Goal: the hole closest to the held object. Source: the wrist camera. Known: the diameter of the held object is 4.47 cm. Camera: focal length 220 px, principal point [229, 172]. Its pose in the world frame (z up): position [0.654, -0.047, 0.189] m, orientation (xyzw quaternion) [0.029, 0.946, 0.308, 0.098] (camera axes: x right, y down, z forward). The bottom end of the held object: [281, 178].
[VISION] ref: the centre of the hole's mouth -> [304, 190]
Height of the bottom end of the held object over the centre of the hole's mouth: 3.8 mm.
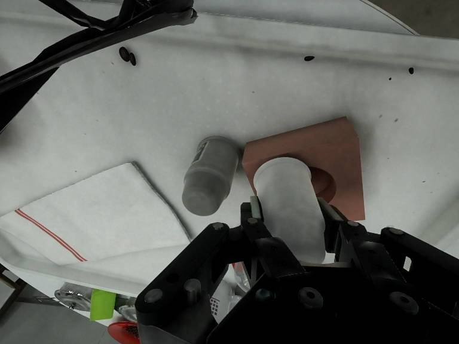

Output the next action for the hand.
Tilt the held object's rear end 6° to the left and 3° nearer to the camera, pivoting on its leading end. Shift the held object 17.1 mm to the right and 17.1 mm further from the camera. Then push it straight in.
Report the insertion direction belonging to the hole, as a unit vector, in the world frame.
[0.00, 0.00, -1.00]
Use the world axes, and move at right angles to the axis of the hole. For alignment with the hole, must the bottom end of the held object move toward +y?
Yes
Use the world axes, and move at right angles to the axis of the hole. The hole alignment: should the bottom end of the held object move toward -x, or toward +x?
-x
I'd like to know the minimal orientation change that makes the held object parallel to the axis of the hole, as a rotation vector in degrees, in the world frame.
[2, 7, 0]
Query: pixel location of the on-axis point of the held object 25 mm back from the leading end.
[286, 201]
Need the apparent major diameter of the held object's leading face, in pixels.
56
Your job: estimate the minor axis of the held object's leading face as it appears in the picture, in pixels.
42
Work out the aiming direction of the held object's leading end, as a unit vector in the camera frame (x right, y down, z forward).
[0.05, -0.62, 0.79]
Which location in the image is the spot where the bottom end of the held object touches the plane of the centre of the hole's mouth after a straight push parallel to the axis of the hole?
[281, 176]
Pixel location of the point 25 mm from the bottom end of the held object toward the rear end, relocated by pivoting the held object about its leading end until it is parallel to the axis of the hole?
[282, 200]
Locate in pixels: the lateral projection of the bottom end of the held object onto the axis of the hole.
[304, 193]
